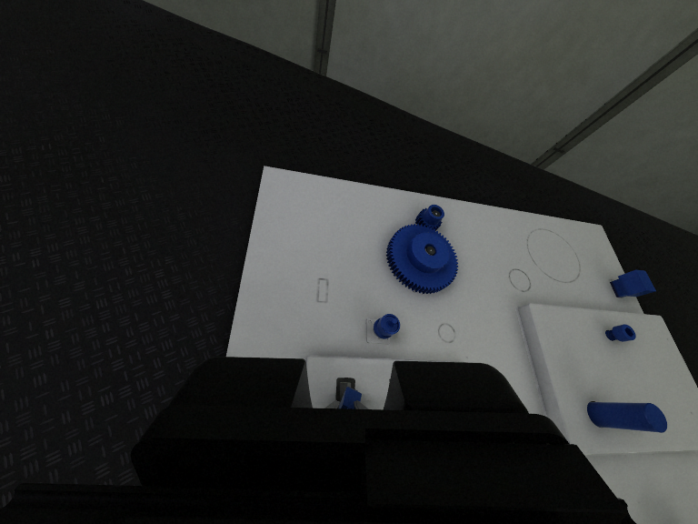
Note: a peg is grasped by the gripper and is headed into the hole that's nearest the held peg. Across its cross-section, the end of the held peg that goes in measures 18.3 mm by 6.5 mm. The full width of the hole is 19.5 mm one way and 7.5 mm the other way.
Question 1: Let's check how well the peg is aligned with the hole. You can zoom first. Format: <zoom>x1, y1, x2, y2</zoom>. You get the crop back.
<zoom>280, 350, 380, 450</zoom>
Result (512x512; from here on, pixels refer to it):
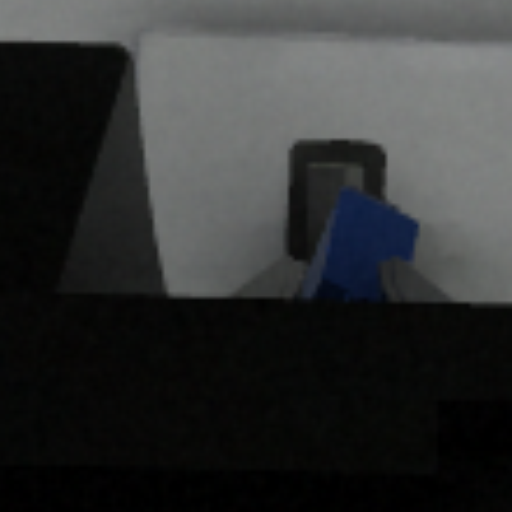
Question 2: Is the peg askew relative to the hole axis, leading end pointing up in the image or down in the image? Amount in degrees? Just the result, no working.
14° up
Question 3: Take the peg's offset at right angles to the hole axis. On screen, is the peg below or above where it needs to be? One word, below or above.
below
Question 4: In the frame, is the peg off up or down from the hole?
down
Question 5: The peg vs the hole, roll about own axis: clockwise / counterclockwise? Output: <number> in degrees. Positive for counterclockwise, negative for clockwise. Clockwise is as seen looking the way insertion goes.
-22
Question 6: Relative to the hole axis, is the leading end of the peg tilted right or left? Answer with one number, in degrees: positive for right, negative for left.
13
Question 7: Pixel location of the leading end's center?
x=342, y=271
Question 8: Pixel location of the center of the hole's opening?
x=336, y=250
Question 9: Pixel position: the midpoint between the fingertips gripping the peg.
x=336, y=293
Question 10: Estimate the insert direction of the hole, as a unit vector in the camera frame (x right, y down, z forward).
[-0.23, 0.43, 0.87]
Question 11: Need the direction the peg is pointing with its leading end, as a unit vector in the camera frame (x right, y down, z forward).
[-0.01, 0.22, 0.98]
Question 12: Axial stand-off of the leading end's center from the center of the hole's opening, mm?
Can't tell exactly from nearly end-on: roughly 0 to 10 mm. A side view would help.
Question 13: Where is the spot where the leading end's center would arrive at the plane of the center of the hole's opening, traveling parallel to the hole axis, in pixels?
x=336, y=271
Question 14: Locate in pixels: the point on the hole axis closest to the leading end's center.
x=342, y=250
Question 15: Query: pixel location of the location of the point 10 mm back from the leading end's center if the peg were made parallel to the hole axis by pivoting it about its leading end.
x=362, y=273
